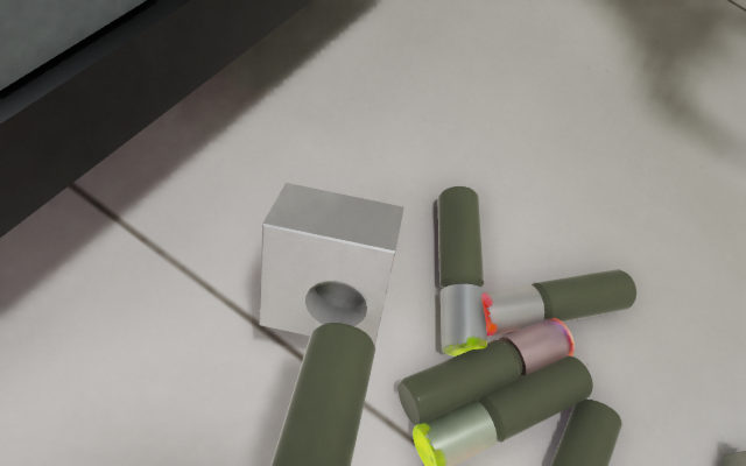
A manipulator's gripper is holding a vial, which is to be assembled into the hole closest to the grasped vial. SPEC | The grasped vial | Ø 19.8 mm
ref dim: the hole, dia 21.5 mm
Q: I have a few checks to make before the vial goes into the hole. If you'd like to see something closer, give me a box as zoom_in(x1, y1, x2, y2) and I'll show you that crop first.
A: zoom_in(250, 136, 580, 466)
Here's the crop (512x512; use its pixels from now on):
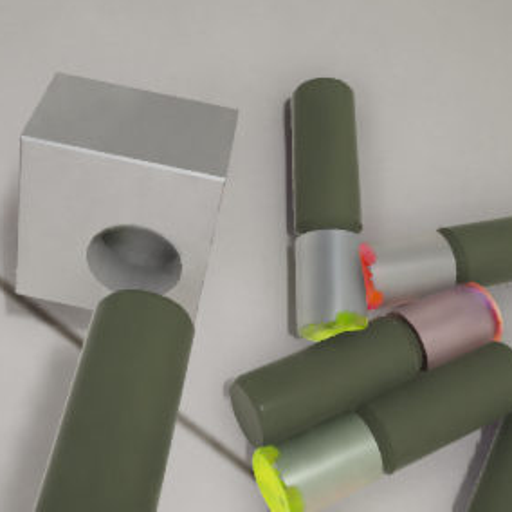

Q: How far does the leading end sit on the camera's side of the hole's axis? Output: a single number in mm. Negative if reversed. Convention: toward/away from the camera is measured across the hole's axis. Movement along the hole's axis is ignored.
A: 10.0

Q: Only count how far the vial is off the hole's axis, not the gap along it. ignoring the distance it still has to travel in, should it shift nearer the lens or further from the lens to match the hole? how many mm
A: further from the lens, 10.0 mm

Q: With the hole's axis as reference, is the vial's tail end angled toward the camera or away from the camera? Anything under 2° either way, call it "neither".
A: Away

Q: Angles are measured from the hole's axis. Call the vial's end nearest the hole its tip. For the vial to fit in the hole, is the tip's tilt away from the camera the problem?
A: No
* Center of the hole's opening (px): (133, 262)
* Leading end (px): (146, 313)
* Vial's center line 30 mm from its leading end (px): (107, 467)
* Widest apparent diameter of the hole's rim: 98 px
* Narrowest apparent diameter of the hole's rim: 72 px
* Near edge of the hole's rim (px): (143, 226)
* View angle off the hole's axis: 43.6°
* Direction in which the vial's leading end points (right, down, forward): [0.19, -0.76, 0.63]
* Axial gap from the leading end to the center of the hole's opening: 23.1 mm
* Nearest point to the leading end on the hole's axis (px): (110, 340)
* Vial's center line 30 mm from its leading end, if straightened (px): (111, 444)
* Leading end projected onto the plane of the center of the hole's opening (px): (167, 236)
